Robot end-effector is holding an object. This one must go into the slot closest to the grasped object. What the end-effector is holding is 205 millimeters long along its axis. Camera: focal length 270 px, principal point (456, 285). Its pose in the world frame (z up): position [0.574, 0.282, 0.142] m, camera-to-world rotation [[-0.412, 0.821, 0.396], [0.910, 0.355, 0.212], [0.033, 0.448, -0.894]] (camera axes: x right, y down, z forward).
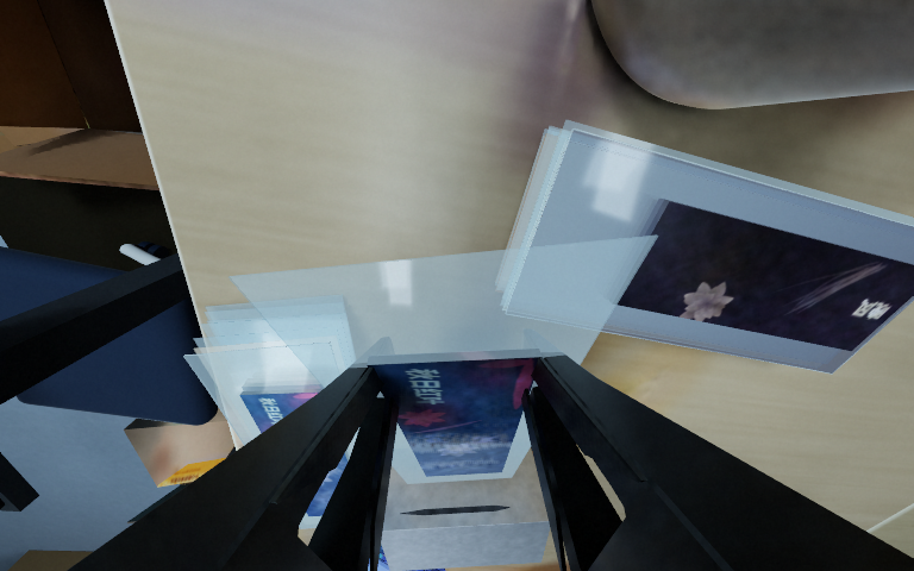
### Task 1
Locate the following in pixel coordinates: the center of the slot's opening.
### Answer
(455, 510)
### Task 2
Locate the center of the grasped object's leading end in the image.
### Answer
(459, 480)
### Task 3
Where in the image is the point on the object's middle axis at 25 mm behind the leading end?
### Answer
(459, 472)
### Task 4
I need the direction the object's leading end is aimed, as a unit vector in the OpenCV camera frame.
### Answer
[0.02, 0.71, 0.70]
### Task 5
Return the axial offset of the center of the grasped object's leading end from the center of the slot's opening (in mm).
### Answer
11.3 mm
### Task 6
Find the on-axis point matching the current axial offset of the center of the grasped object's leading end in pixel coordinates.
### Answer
(454, 501)
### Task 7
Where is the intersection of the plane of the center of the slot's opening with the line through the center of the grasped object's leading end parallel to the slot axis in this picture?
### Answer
(460, 489)
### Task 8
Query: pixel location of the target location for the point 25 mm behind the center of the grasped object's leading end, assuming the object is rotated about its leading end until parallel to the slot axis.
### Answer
(459, 459)
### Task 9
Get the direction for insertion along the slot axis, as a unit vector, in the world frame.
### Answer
[0.90, 0.44, 0.00]
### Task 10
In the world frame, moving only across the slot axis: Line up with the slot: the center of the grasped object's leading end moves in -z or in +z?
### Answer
+z
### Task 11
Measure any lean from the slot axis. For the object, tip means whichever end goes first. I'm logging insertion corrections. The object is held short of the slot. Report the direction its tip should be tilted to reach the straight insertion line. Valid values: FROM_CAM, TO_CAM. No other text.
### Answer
TO_CAM
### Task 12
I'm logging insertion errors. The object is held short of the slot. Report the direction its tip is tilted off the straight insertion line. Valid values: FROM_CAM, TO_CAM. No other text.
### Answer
FROM_CAM
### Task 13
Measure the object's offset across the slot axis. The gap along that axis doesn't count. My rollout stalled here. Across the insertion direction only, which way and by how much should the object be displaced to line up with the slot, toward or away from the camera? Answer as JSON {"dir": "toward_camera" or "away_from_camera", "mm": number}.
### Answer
{"dir": "toward_camera", "mm": 12.5}
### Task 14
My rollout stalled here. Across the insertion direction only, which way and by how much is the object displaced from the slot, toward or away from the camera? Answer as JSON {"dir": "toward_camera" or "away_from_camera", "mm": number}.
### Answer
{"dir": "away_from_camera", "mm": 12.5}
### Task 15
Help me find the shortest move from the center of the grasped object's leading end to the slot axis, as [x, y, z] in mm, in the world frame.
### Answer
[1.8, -3.7, 12.6]
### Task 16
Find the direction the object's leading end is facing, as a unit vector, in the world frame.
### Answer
[0.85, 0.42, -0.31]
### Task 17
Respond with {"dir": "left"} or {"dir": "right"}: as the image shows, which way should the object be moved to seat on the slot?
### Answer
{"dir": "left"}
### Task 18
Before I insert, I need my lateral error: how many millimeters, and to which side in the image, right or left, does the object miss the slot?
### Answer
4.4 mm, right
